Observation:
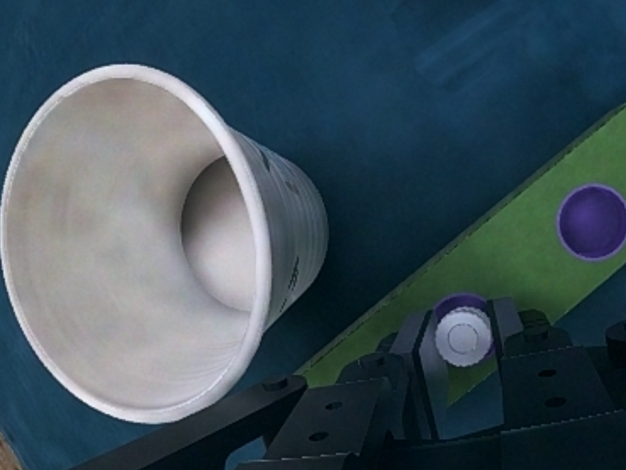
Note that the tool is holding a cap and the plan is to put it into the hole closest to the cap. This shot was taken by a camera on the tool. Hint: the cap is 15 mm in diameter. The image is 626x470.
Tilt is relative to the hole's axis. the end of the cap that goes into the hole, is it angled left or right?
right
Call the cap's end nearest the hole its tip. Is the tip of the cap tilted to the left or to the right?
The tip is tilted to the right.
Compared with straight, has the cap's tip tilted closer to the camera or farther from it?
Farther from the camera.
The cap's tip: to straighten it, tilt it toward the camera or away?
Toward, by 11°.
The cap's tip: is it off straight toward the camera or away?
Away, by 11°.
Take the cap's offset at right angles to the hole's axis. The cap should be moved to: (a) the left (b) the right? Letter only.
a
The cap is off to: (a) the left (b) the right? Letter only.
b
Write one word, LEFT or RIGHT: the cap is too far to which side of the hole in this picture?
RIGHT
